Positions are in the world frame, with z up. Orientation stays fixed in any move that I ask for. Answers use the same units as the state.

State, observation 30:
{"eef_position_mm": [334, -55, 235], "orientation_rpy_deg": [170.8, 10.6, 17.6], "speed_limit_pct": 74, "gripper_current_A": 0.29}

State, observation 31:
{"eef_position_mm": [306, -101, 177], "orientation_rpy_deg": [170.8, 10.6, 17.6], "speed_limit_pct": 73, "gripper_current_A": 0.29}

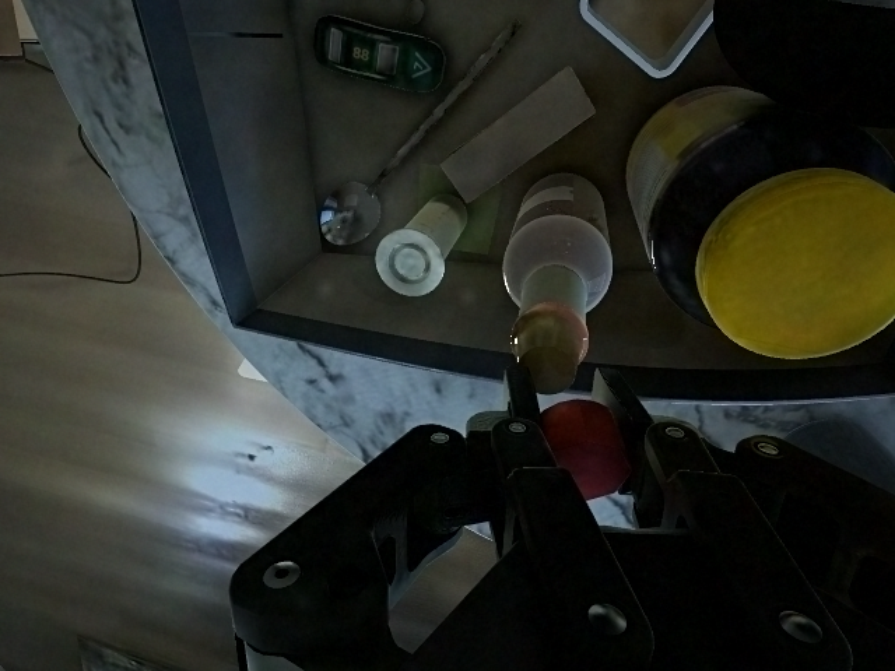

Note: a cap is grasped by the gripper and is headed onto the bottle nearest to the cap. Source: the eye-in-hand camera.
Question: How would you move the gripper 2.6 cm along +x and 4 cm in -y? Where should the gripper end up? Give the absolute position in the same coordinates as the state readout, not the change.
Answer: [332, -141, 177]

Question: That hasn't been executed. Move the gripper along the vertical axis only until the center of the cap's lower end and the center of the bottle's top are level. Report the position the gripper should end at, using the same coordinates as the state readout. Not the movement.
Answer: [306, -101, 154]

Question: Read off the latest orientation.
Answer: [170.8, 10.6, 17.6]
